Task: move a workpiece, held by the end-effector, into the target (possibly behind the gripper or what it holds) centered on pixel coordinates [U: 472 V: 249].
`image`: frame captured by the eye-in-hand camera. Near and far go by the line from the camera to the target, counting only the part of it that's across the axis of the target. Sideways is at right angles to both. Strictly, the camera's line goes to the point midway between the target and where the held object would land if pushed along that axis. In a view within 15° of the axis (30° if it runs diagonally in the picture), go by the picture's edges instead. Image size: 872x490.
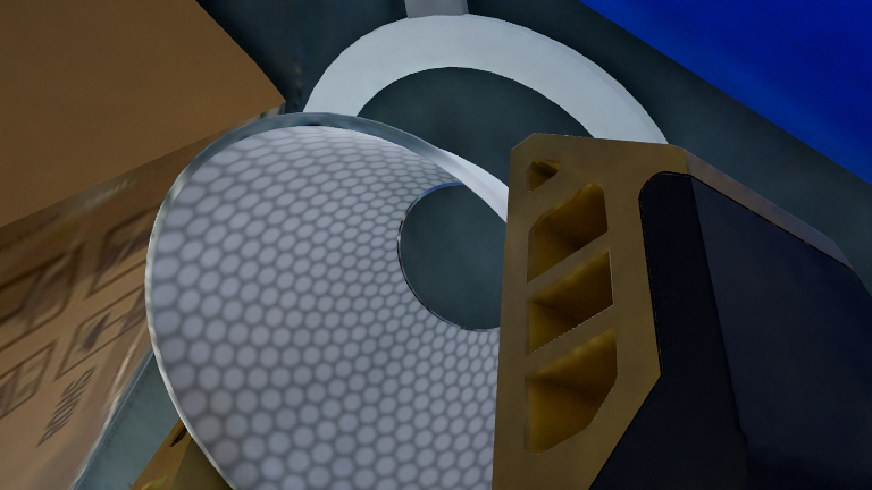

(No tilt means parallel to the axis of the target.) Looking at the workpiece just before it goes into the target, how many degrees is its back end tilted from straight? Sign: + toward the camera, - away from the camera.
+9.4°
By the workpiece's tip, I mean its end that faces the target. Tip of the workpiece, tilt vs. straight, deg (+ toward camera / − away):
-9.4°
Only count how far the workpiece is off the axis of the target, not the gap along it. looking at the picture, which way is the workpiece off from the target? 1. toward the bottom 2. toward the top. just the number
1
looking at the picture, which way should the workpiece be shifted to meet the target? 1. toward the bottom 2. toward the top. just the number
2
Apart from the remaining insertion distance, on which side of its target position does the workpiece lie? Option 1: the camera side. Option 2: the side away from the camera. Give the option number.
1
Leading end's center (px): (468, 259)
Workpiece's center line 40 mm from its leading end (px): (363, 351)
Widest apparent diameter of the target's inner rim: 382 px
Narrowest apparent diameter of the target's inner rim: 290 px
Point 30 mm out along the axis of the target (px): (382, 324)
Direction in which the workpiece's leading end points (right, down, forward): [0.43, -0.34, 0.84]
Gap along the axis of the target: 3.6 mm
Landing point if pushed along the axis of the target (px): (477, 250)
